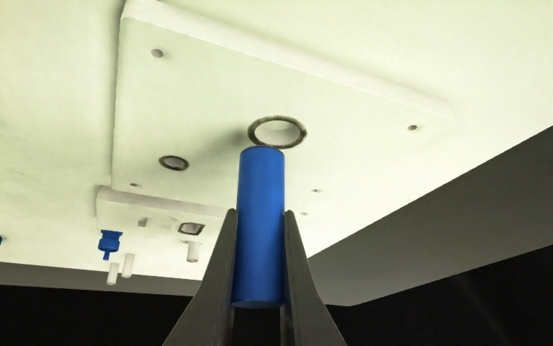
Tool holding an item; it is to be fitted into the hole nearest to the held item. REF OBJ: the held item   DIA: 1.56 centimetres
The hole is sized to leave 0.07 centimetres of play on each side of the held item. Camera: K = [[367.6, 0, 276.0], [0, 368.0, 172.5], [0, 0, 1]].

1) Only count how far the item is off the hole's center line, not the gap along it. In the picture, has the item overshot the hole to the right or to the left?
It has overshot to the left.

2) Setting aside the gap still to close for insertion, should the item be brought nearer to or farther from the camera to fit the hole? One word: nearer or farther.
farther

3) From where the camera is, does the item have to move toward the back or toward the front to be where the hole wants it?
back

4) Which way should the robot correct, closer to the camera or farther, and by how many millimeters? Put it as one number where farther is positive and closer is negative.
+4.2 mm
